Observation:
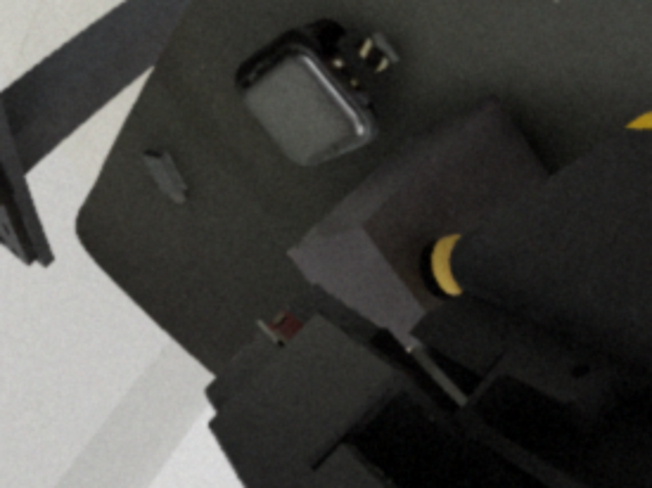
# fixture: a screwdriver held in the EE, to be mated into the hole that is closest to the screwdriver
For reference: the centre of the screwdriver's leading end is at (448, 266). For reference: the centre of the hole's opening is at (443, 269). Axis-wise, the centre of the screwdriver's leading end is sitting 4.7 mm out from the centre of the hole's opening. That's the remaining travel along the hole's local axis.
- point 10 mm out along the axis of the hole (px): (471, 262)
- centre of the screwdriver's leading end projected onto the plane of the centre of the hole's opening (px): (435, 269)
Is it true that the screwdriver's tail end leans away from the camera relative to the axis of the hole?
yes
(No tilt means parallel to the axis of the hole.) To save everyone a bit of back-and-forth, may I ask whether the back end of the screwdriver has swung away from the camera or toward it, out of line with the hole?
Away
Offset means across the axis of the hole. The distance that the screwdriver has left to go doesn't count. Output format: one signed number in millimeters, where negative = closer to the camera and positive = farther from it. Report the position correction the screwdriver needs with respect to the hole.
2.7
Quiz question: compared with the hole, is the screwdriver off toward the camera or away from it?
Toward it
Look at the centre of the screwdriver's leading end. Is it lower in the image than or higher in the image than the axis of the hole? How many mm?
higher, 0.5 mm
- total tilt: 9 degrees
